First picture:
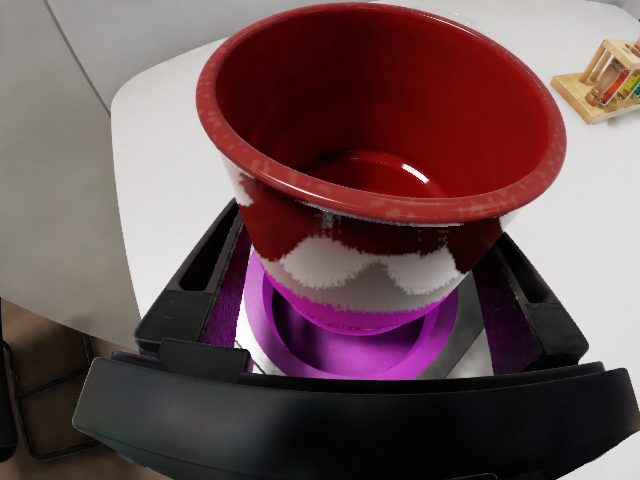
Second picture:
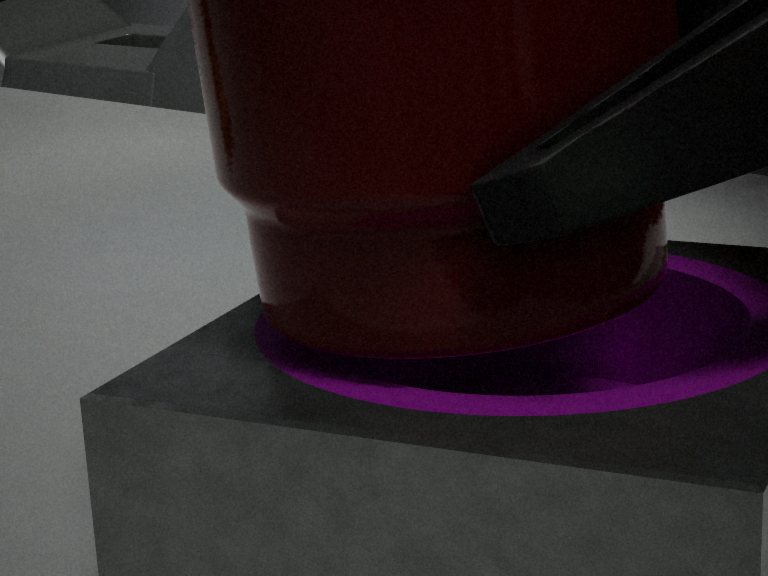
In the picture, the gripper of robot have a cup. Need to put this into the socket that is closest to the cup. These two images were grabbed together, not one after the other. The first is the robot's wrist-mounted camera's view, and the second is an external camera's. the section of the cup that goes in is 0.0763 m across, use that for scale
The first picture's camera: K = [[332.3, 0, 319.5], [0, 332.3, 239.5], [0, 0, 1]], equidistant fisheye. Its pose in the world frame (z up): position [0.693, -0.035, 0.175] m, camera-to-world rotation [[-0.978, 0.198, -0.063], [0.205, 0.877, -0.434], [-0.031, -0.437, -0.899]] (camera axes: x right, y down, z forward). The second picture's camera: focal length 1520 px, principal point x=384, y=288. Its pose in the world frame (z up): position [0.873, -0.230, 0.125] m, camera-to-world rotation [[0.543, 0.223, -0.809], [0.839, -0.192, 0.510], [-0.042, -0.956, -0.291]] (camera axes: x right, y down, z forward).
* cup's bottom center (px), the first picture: x=357, y=256
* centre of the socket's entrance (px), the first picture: x=353, y=283
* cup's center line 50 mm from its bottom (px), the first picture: x=371, y=175
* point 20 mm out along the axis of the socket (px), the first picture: x=356, y=266
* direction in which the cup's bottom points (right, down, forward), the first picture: [0.01, 0.51, 0.86]
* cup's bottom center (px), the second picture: x=464, y=289
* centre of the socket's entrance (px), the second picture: x=523, y=315
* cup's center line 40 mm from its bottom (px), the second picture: x=437, y=57
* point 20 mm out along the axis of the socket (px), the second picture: x=521, y=203
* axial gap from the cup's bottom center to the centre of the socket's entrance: 0.0057 m
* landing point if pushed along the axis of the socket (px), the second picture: x=465, y=321
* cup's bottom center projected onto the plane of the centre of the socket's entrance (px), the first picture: x=356, y=261
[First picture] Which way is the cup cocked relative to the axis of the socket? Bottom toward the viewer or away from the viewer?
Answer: toward
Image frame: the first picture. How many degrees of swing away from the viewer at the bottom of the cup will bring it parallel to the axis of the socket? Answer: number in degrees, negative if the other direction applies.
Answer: 5
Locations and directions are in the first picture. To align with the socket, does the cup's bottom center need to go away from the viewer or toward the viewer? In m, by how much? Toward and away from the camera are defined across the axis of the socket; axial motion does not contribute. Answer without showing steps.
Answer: toward, 0.0105 m
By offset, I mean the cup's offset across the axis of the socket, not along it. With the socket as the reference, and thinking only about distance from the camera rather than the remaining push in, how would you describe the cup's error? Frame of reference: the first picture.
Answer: Further from the camera than the target
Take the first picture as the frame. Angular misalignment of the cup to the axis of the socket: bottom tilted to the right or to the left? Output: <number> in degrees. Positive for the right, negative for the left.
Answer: 0
